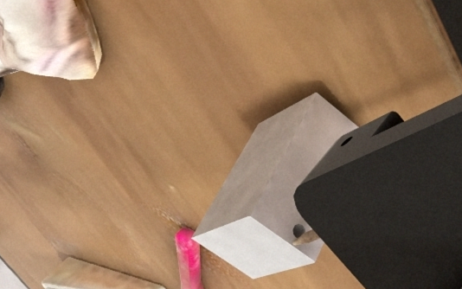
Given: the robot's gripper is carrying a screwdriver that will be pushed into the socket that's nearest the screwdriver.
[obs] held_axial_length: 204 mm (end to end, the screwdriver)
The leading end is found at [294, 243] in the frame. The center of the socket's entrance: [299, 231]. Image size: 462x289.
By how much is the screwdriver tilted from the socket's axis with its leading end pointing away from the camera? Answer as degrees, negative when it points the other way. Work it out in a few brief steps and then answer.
Leading end at [294, 243]
10 mm back along its center line: [312, 235]
If it were straight, that would be at [309, 238]
The difference has a component of 3.2 px away from the camera
At about 2.4 px/mm, that's 3.2 / 2.4 = 1.3 mm
Its tail end leans asin(1.3 / 10) = 7° that way, so its leading end points toward the camera
Answer: -7
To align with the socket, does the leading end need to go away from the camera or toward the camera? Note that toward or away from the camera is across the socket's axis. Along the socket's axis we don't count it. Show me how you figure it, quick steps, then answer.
Leading end at [294, 243], socket at [299, 231]
Gap along the axis ≈ 0.2 mm
Pushed straight in, it lands at [294, 243]
Its miss has a component of 8.2 px toward the camera
Scale that way ≈ 2.36 px/mm
Offset = 8.2 / 2.36 = 3.5 mm
Answer: away
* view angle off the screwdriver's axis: 41°
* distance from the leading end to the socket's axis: 4.9 mm
